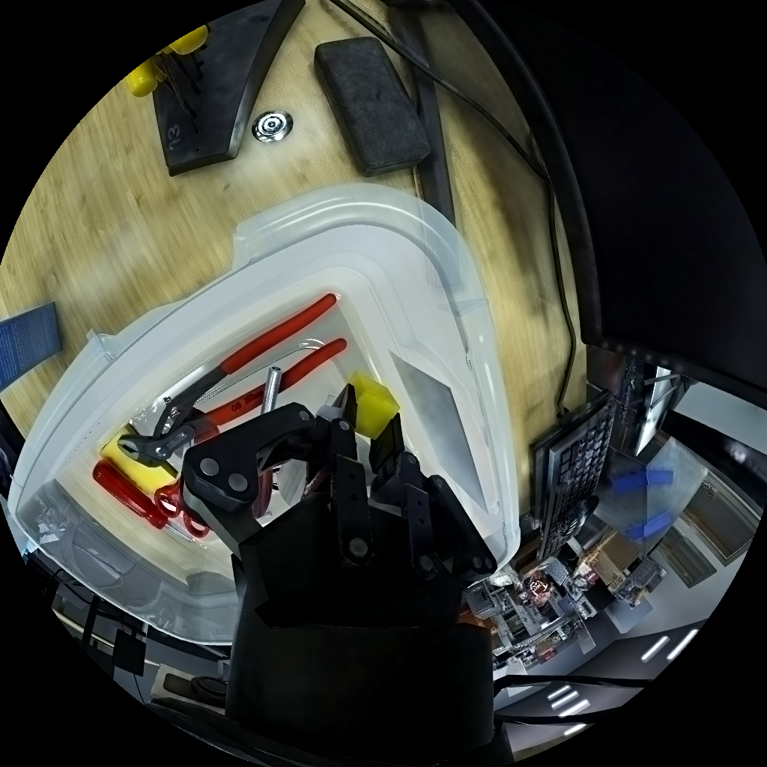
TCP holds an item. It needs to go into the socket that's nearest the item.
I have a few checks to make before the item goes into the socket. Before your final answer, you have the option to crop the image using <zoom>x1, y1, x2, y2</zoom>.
<zoom>280, 380, 410, 510</zoom>
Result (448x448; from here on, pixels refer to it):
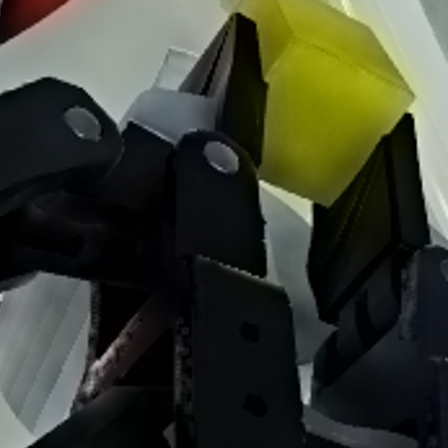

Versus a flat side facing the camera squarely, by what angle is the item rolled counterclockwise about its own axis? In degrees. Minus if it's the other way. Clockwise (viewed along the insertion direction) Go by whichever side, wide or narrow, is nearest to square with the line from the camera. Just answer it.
29

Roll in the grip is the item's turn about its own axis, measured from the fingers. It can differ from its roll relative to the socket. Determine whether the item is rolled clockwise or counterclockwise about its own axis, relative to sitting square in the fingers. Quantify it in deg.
11 degrees counterclockwise

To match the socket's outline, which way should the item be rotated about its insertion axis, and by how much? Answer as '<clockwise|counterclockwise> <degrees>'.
clockwise 7

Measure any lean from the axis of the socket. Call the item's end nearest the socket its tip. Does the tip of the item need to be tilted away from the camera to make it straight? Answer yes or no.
yes

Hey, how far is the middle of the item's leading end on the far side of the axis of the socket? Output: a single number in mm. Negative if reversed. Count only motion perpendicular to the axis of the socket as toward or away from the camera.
7.5

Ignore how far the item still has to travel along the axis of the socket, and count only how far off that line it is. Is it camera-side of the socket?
No.

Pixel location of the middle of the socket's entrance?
[208, 242]

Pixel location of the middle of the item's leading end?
[256, 143]

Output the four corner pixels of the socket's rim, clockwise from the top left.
[140, 177], [266, 221], [283, 311], [139, 267]

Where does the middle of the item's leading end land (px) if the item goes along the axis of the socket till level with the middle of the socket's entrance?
[213, 220]

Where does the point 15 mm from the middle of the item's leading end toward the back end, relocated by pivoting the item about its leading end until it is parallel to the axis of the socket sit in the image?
[294, 73]
